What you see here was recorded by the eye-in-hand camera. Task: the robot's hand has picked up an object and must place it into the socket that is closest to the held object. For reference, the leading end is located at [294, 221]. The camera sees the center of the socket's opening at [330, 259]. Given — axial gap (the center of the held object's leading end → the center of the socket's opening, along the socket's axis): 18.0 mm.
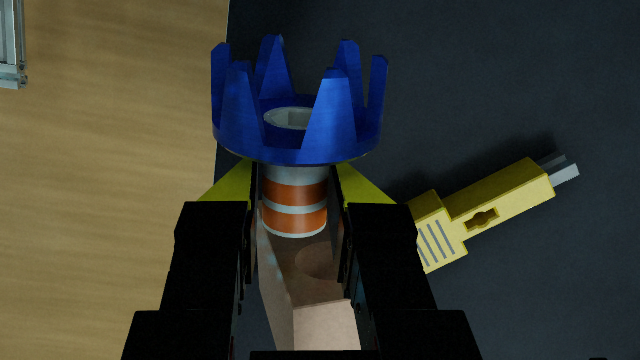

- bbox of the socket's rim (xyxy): [294, 241, 366, 280]
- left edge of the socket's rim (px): [294, 260]
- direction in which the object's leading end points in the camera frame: [-0.05, 0.90, 0.43]
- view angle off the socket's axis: 58°
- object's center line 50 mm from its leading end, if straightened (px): [290, 91]
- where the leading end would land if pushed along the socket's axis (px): [295, 262]
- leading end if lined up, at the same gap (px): [330, 218]

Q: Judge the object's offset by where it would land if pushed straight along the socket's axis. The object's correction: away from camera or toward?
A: Away from the camera.

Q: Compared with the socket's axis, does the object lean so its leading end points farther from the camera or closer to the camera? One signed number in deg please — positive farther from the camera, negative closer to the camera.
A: 1

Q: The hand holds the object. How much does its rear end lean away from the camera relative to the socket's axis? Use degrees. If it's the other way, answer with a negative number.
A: -1

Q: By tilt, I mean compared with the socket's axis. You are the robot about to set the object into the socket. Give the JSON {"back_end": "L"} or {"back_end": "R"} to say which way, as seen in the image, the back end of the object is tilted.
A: {"back_end": "R"}
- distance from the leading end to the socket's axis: 0.014 m
